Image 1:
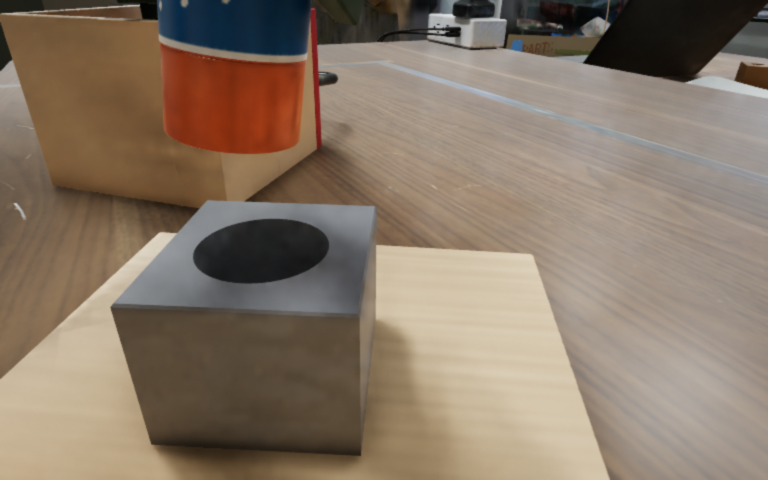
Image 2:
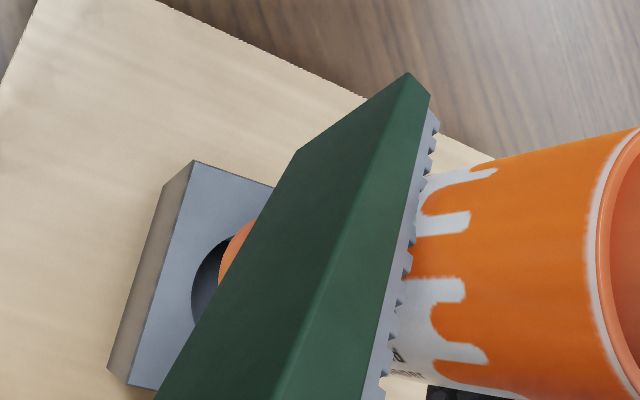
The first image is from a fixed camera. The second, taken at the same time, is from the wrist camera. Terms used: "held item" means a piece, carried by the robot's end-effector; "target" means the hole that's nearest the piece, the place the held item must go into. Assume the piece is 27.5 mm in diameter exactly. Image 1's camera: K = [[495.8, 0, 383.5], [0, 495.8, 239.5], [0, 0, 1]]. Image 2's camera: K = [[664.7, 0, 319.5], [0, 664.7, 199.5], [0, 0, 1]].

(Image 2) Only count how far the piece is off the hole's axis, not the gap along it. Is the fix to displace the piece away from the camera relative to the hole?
Yes
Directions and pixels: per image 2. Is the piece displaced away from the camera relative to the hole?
No
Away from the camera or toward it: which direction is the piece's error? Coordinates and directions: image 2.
Toward the camera.
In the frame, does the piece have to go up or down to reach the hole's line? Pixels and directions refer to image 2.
It has to go down in the frame.
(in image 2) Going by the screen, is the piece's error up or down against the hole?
The error is up on the screen.
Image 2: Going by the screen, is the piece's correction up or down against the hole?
The correction is down on the screen.
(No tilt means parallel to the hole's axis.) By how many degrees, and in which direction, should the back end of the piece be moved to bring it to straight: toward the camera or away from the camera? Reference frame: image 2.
8°, toward the camera
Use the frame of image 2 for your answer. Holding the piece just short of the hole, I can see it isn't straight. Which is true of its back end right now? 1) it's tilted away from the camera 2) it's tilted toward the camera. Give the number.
1
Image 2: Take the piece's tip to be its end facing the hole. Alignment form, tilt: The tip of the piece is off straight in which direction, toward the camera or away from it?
The tip is off straight by 8° toward the camera.
